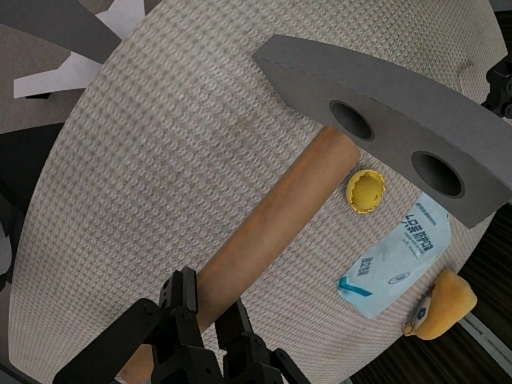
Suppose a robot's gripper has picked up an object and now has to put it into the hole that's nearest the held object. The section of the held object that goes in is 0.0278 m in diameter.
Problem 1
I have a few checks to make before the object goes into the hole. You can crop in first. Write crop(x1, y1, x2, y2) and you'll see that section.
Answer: crop(160, 10, 420, 270)
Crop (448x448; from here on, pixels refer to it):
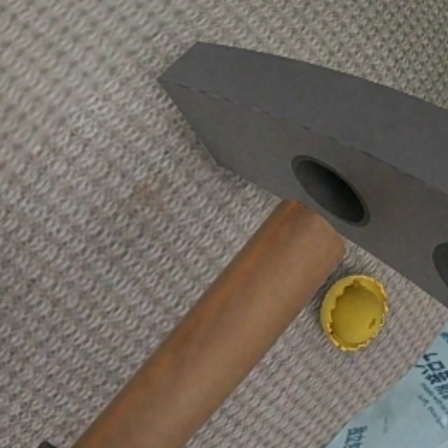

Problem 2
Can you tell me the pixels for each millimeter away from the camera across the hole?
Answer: 1.1

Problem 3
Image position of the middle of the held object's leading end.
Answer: [312, 228]

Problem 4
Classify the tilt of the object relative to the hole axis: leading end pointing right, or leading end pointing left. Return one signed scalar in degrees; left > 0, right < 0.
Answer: 2

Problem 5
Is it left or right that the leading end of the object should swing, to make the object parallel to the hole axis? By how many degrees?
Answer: Right, 2 degrees

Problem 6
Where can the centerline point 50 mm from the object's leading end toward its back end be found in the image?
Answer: [216, 344]

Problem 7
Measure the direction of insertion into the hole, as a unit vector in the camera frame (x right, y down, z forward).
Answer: [0.66, -0.74, -0.10]

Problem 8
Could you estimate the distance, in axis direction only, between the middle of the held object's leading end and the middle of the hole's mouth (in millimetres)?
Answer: 13.5 mm

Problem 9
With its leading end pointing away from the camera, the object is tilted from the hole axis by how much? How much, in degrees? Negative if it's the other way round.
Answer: 2

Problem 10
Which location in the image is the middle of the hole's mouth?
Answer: [329, 192]

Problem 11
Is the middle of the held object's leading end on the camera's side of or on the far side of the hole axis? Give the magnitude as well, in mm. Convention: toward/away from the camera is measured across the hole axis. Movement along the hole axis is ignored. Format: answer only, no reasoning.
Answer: Far side, 1.5 mm

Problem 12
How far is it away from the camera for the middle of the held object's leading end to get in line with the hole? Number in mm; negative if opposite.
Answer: -1.5

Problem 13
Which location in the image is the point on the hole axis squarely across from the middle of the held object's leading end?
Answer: [305, 220]

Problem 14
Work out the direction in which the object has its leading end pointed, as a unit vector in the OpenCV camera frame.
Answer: [0.64, -0.76, -0.06]

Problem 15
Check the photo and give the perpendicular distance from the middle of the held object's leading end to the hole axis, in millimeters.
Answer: 3.8 mm
